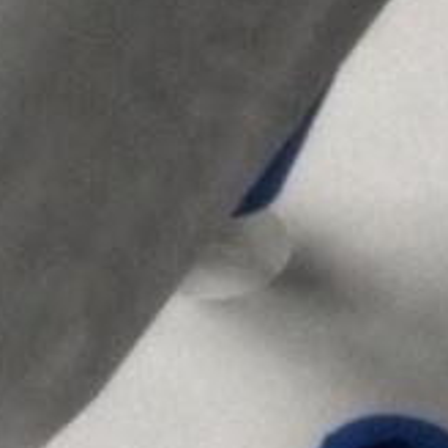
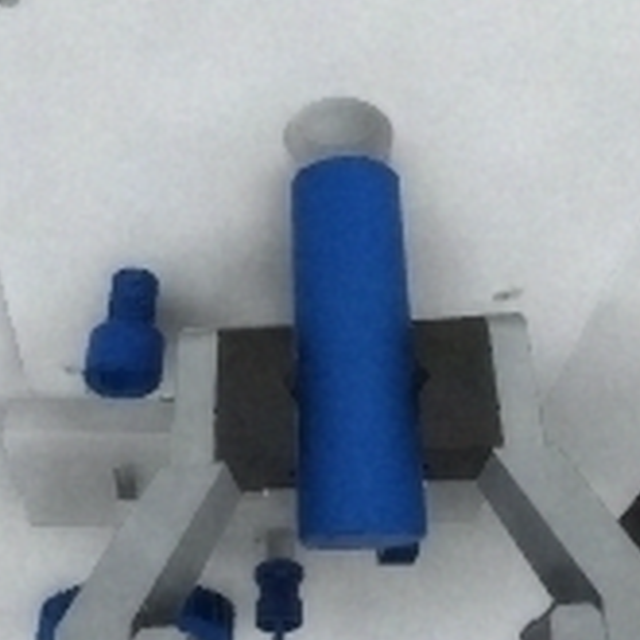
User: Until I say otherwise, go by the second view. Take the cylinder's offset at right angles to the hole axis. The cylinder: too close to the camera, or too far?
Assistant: Too close

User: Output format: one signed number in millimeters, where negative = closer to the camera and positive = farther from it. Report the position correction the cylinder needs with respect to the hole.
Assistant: 1

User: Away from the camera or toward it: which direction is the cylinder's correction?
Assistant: Away from the camera.

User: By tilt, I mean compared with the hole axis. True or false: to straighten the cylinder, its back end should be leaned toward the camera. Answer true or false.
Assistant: true

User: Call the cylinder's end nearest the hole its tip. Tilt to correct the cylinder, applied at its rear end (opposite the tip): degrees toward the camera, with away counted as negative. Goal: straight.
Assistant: 15°
